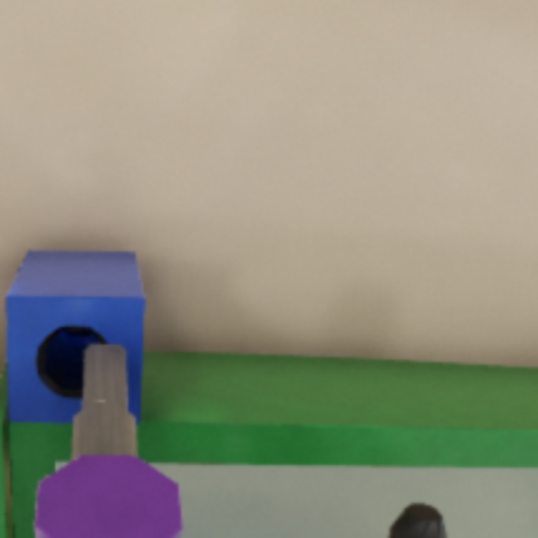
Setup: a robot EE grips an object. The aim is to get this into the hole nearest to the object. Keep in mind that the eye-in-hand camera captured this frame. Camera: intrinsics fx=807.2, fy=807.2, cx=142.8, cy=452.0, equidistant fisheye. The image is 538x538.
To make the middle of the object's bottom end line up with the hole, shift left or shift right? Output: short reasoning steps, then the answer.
Leading end at (105, 356), hole at (74, 362)
Gap along the axis ≈ 4.2 mm
Pushed straight in, it lands at (105, 349)
Its miss has a component of 29.8 px right
Scale that way ≈ 4.87 px/mm
Offset = 29.8 / 4.87 = 6.1 mm
=> left
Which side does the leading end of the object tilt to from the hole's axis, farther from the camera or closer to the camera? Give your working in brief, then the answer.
If it were straight, the object would be seen about 18° from end-on
It's seen about 35° from end-on
Its tail end leans 35 - 18 = 17° farther from the camera, so its leading end points closer to the camera
=> closer
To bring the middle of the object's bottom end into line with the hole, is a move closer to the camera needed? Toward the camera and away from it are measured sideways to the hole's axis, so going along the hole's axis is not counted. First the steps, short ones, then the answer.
Leading end at (105, 356), hole at (74, 362)
Gap along the axis ≈ 4.2 mm
Pushed straight in, it lands at (105, 349)
Its miss has a component of 14.2 px closer to the camera
Scale that way ≈ 4.61 px/mm
Offset = 14.2 / 4.61 = 3.1 mm
=> no
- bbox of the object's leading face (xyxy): [87, 341, 123, 370]
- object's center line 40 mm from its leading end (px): (104, 499)
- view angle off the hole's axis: 19°
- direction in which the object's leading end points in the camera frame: [-0.03, -0.67, 0.74]
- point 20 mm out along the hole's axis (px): (71, 397)
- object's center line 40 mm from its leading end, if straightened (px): (106, 438)
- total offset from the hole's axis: 6.9 mm
